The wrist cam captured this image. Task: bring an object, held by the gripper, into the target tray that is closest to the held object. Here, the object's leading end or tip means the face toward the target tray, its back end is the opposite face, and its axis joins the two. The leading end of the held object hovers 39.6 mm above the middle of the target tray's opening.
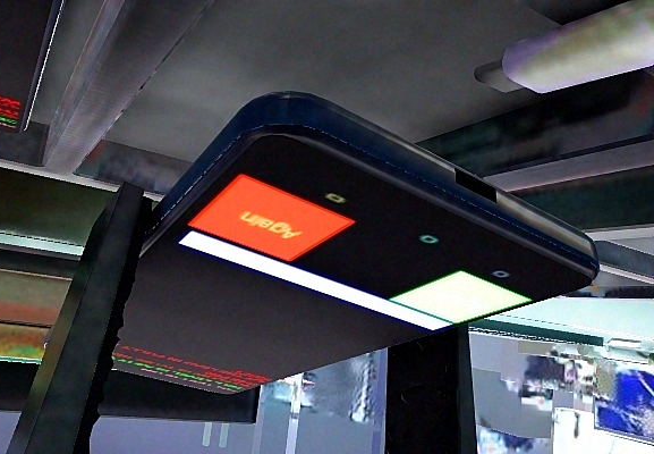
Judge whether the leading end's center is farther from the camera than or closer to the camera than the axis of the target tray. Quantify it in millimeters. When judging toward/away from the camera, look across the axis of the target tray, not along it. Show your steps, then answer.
Leading end at x=243, y=297, target tray at x=286, y=157
Gap along the axis ≈ 39.6 mm
Pushed straight in, it lands at x=262, y=155
Its miss has a component of 1.5 px farther from the camera
Scale that way ≈ 1.05 px/mm
Offset = 1.5 / 1.05 = 1.4 mm
So: 1.4 mm farther

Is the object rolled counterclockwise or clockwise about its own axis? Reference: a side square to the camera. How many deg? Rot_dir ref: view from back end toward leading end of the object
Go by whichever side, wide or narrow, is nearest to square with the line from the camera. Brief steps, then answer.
Across its leading end, its midline runs from x=111, y=255 to x=350, y=331
Square to the camera, that would run from x=107, y=277 to x=374, y=316
So it's rolled about 24° clockwise
So: 24° clockwise

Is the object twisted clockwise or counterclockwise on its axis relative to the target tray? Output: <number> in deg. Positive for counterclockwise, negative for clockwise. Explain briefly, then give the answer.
Across its leading end, its midline runs from x=111, y=255 to x=350, y=331
Matched to the target tray, that would run from x=111, y=256 to x=351, y=331
So it's rolled about 1° clockwise
So: -1

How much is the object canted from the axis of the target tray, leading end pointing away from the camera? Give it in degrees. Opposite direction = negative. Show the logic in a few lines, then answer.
If it were straight, the object would be seen about 88° from end-on
It's seen about 69° from end-on
Its back end leans 88 - 69 = 19° closer to the camera, so its leading end points farther from the camera
So: 19

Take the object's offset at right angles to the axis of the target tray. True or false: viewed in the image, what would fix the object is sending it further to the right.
True

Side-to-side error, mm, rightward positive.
-6.5 mm

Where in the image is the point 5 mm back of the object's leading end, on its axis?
x=240, y=315

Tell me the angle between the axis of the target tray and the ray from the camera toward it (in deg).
73

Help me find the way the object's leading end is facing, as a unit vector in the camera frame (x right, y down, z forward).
[0.10, -0.87, 0.48]

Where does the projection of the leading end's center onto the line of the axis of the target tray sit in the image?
x=267, y=300
